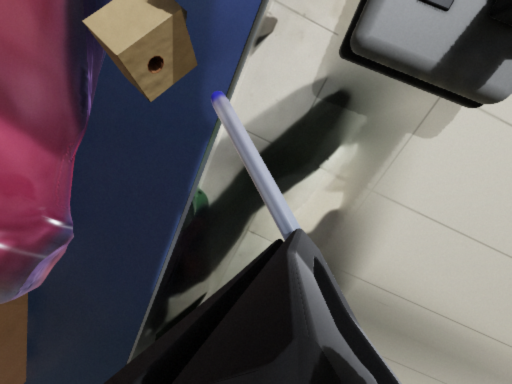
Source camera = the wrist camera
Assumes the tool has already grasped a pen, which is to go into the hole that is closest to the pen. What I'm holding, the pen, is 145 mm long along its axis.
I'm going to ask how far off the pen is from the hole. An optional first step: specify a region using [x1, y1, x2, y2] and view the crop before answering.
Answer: [130, 10, 290, 170]
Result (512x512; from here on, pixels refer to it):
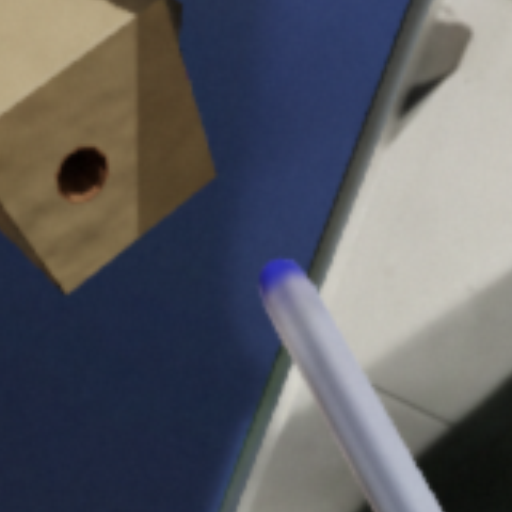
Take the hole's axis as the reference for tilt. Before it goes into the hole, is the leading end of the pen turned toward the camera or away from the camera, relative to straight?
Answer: away
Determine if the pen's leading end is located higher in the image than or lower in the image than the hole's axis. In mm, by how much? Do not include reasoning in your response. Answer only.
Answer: 10.8 mm higher
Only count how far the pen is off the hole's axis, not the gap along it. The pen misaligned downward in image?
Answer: No
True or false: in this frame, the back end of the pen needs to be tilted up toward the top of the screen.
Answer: True
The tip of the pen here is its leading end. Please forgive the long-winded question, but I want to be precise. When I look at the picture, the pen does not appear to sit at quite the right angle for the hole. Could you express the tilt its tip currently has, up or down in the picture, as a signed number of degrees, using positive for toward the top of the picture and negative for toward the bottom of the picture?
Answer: +15.0°
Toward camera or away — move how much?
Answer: 3.6 mm toward the camera.
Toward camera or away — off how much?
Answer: 3.6 mm away from the camera.
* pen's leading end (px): (275, 271)
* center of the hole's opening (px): (82, 175)
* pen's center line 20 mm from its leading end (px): (327, 365)
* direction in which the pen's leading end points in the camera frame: [-0.46, -0.85, 0.25]
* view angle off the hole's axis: 48.5°
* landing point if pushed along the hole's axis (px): (135, 136)
